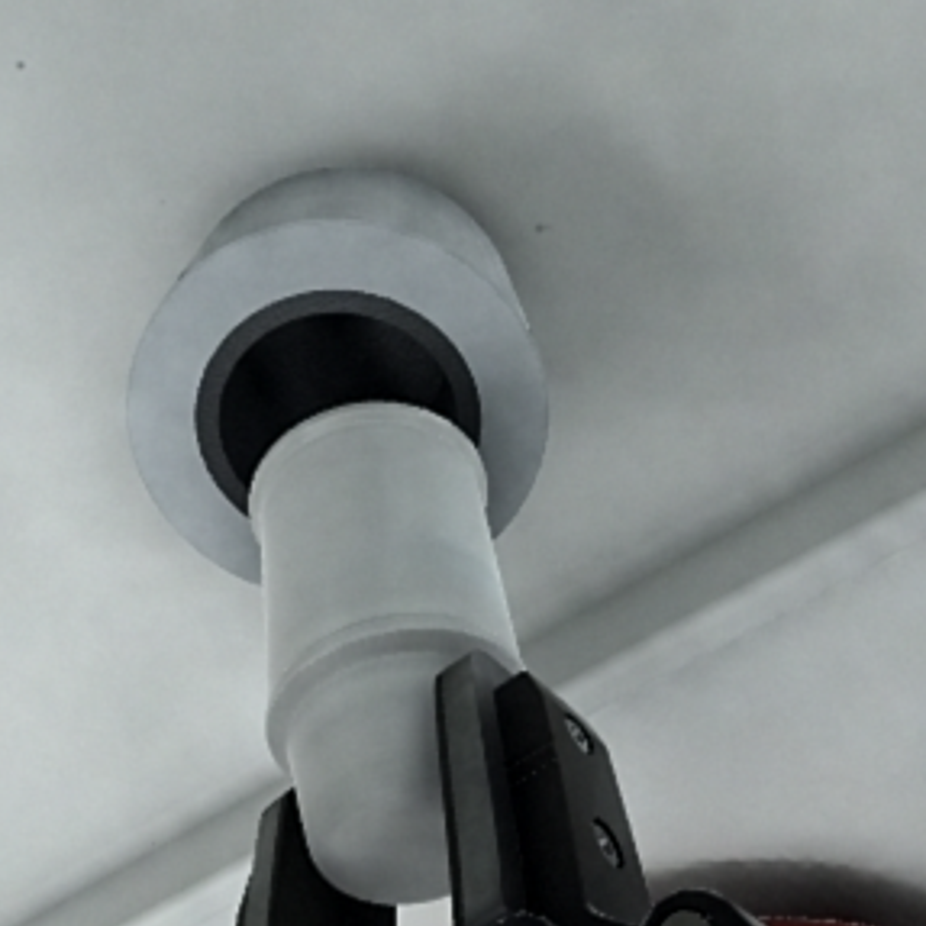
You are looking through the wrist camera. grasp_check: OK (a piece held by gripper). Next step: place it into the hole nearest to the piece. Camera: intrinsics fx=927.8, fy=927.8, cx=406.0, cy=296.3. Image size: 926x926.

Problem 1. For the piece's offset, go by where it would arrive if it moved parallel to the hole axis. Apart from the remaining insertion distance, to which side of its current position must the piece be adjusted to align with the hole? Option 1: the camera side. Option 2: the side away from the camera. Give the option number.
1
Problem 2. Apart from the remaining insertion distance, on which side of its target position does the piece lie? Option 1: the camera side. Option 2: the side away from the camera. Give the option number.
2
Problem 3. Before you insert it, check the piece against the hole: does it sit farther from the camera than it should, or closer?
Farther
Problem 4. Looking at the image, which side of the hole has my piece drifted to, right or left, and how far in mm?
Right, 7 mm
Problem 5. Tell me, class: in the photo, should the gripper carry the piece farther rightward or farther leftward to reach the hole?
It should carry it farther leftward.
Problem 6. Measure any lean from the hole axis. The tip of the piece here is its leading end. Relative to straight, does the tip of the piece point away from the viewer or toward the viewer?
toward
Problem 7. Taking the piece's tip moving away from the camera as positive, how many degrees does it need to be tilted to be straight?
10°
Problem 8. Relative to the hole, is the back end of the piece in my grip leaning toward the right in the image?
Yes
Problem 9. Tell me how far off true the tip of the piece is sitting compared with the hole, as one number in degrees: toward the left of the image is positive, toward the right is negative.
8°
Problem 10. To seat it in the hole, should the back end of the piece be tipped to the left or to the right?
left
